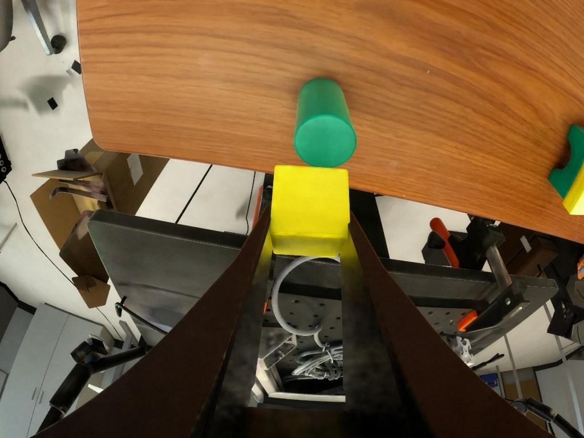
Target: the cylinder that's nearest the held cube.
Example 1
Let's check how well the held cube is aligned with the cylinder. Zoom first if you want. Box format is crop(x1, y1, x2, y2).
crop(170, 20, 400, 250)
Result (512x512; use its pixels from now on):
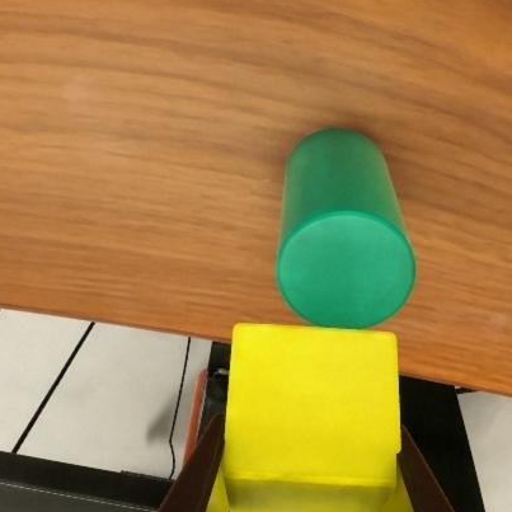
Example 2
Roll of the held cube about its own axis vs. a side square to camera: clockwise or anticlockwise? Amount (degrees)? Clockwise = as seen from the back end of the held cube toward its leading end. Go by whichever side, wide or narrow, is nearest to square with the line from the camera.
3° clockwise
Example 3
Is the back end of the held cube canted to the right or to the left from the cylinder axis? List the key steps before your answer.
Leading end at (310, 364)
20 mm back along its center line: (306, 461)
If it were straight, that would be at (309, 434)
The difference has a component of 4.9 px to the left
At about 5.65 px/mm, that's 4.9 / 5.65 = 0.9 mm
Its back end leans asin(0.9 / 20) = 3° that way, so its leading end points to the right
Answer: left
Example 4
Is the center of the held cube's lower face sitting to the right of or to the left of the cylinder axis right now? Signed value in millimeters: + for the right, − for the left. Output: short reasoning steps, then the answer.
Leading end at (310, 364), cylinder at (346, 275)
Gap along the axis ≈ 18.1 mm
Pushed straight on, it lands at (310, 313)
Its miss has a component of 37.0 px to the left
Scale that way ≈ 4.72 px/mm
Offset = 37.0 / 4.72 = 7.8 mm
Answer: -7.8
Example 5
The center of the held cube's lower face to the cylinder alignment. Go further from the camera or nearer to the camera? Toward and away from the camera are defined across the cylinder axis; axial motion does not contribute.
nearer
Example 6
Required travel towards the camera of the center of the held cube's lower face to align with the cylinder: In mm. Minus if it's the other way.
9.4
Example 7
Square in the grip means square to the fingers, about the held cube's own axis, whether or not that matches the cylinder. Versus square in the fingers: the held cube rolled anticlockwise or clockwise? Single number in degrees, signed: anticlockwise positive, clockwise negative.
-1
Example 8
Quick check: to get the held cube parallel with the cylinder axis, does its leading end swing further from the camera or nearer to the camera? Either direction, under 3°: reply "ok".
further
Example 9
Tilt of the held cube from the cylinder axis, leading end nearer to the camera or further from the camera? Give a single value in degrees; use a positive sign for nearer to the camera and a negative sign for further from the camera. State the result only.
25
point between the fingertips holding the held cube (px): (302, 427)
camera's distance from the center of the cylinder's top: 13.8 cm
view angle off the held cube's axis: 62°
